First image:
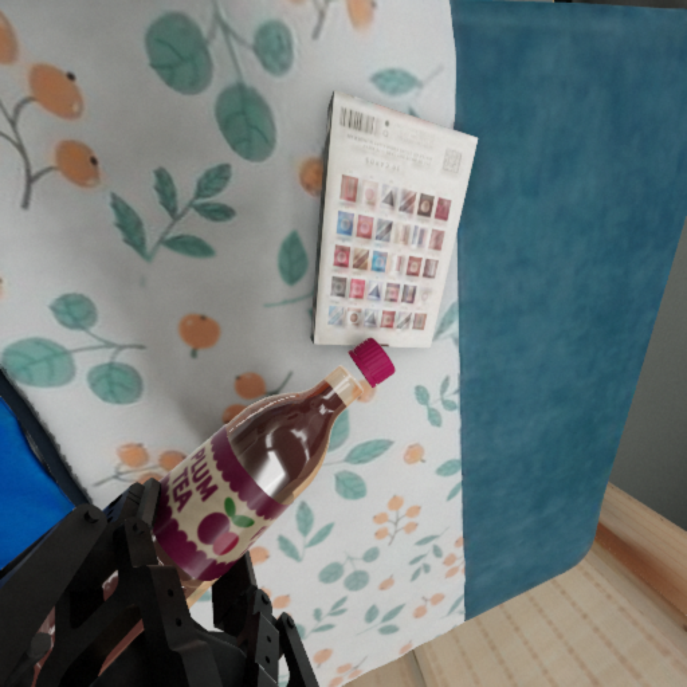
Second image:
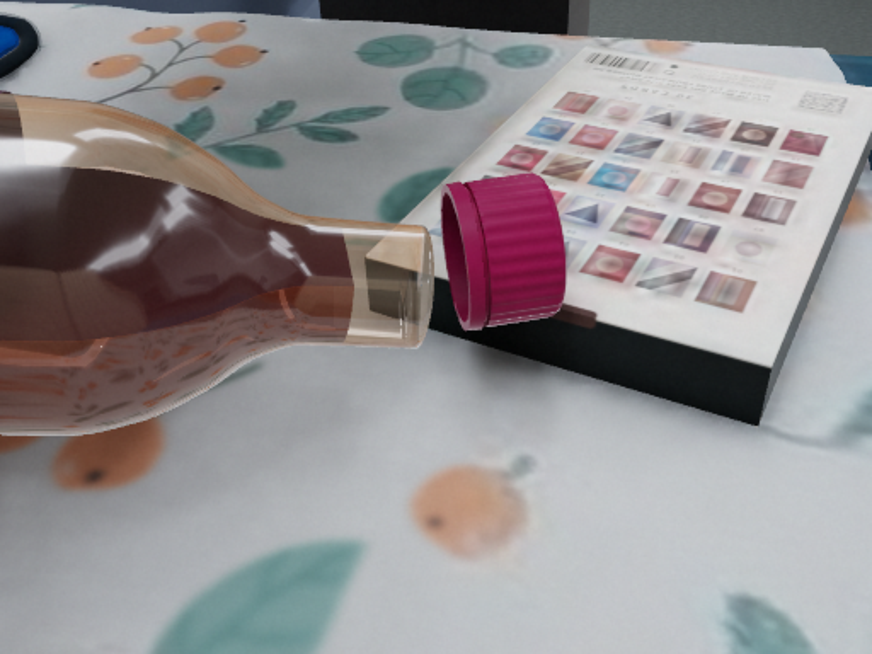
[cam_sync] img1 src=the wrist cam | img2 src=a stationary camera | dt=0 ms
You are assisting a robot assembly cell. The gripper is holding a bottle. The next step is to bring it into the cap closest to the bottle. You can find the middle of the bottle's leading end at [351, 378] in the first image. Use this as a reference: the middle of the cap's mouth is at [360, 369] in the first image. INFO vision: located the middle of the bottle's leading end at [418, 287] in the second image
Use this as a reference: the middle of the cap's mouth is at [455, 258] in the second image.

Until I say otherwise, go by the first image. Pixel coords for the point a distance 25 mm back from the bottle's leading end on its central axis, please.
[325, 402]
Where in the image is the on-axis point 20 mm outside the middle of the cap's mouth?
[336, 386]
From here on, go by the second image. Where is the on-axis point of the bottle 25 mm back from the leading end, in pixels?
[296, 280]
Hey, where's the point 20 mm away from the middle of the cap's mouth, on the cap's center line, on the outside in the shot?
[359, 272]
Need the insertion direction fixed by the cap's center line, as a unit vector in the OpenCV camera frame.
[0.98, -0.16, 0.12]
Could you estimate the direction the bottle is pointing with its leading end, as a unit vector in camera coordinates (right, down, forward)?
[0.96, 0.04, 0.27]
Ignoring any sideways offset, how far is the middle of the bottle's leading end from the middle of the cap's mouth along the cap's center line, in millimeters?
8.6 mm
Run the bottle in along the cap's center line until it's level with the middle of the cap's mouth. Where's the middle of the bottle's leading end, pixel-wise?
[459, 280]
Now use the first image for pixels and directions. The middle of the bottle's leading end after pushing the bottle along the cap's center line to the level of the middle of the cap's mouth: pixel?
[361, 371]
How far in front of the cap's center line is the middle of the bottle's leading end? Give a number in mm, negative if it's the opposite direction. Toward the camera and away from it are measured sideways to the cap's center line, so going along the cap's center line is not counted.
-4.6
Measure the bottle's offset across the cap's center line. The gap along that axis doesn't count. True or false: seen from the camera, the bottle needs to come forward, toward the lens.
True
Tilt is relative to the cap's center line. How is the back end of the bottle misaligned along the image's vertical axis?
Tilted down
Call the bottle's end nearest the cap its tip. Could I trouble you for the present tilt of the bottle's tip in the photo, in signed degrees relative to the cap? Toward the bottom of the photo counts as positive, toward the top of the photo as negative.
-7°
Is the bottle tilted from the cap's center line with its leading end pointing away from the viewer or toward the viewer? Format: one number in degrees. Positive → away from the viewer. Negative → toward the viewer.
+13
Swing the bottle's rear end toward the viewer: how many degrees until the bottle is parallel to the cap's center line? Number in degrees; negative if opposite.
-13
